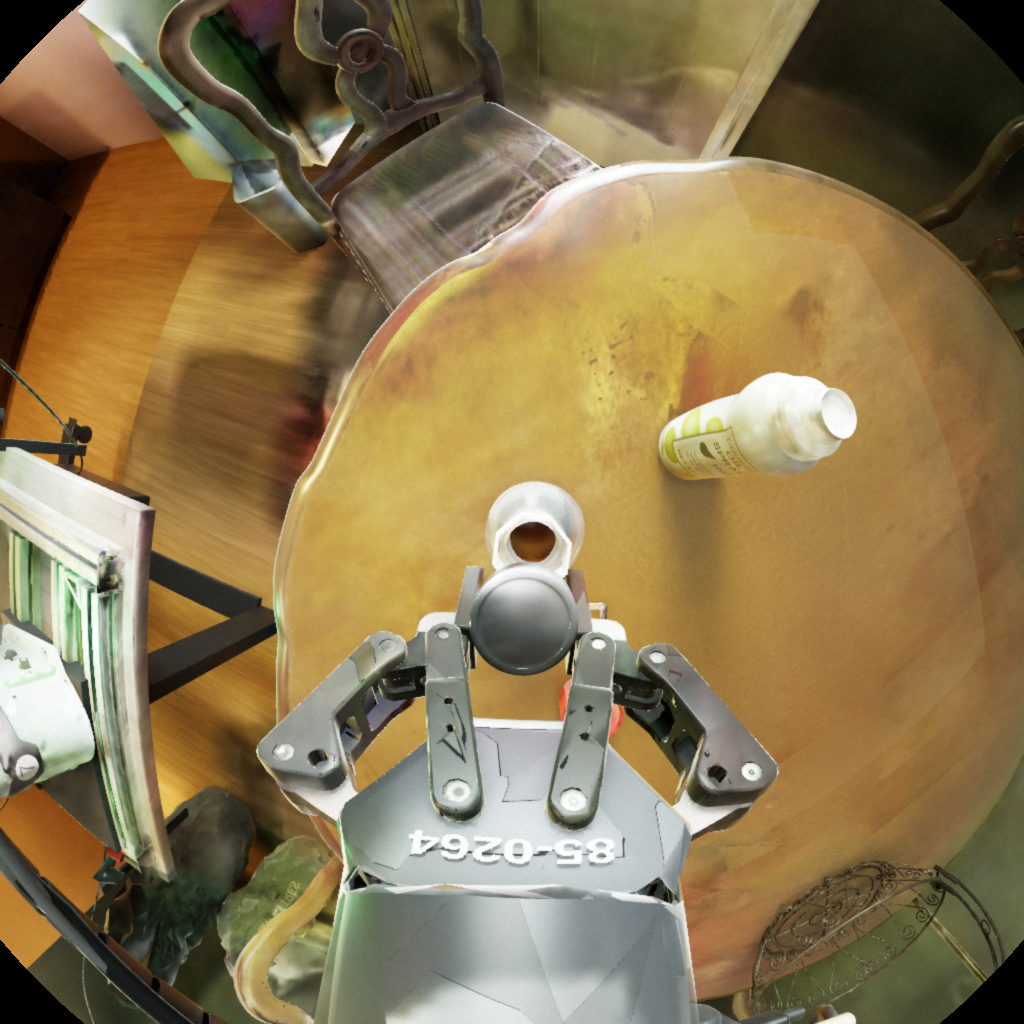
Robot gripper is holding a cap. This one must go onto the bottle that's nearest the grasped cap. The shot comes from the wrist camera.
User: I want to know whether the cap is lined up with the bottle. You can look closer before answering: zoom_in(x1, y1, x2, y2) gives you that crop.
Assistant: zoom_in(380, 480, 660, 760)
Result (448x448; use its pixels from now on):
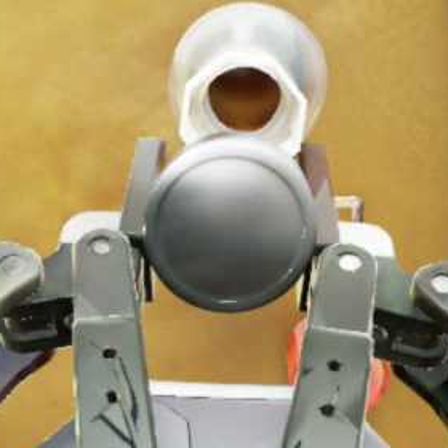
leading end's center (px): [231, 208]
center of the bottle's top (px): [242, 118]
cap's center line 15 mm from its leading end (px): [230, 228]
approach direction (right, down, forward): [0.04, -0.05, 1.00]
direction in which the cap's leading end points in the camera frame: [0.05, -0.05, 1.00]
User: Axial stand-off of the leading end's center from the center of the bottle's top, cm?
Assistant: Unclear from nearly end-on: roughly 0.50 to 2.30 cm. A look from the side would help.
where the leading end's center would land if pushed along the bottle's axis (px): [232, 197]
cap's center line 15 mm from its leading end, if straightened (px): [230, 227]
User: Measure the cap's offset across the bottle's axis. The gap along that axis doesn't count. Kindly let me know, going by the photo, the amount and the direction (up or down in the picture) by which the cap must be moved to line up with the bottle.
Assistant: Up, 18.8 mm
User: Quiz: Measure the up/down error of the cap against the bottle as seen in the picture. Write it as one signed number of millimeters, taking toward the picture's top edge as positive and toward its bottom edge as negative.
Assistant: -18.8 mm
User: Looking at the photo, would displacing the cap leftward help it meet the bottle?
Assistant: No
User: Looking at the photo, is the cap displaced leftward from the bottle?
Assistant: Yes
